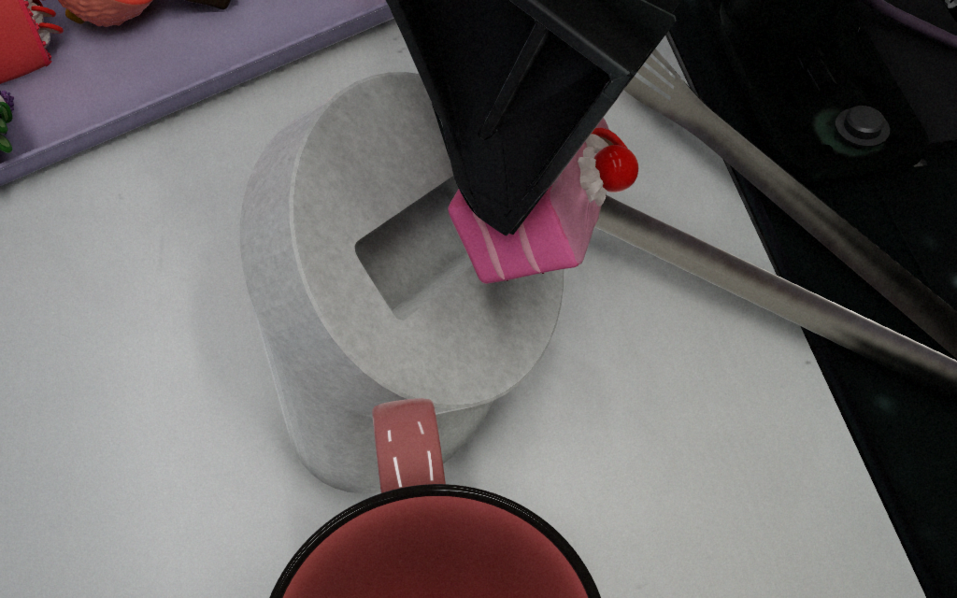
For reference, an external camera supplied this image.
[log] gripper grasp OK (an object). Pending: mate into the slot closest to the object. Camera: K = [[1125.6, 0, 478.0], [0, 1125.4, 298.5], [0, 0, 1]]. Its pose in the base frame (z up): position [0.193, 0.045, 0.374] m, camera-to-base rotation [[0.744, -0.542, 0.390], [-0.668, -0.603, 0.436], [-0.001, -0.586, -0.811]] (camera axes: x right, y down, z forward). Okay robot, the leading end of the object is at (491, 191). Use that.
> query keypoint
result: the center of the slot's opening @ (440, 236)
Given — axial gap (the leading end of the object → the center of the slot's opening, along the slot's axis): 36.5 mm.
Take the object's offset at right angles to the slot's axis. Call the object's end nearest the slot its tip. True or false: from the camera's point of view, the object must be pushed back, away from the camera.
True
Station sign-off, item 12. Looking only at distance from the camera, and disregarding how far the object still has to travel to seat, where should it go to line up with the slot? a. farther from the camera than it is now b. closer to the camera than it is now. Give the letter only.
a
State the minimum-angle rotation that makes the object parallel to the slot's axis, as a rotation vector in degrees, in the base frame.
[-12, -17, -10]
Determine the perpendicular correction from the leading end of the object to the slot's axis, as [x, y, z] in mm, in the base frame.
[3.5, -5.5, -6.2]
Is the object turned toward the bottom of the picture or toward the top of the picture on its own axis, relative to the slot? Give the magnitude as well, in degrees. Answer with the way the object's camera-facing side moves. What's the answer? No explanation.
down, 10 deg
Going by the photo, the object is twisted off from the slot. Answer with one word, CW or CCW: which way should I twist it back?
CW
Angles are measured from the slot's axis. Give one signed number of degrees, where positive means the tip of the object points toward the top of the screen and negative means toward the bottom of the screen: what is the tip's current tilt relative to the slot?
8
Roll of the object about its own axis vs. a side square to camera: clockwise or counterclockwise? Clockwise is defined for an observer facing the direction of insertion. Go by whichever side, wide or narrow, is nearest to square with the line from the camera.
counterclockwise
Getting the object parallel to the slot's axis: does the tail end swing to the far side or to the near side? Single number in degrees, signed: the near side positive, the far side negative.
21
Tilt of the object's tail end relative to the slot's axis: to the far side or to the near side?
far side
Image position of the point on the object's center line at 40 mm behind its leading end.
(608, 163)
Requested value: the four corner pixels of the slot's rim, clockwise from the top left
(350, 246), (475, 154), (518, 226), (400, 325)
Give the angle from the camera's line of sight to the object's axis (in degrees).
66 deg
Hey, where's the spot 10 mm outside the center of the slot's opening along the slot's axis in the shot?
(458, 229)
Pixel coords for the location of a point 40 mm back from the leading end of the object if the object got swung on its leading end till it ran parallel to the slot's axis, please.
(580, 154)
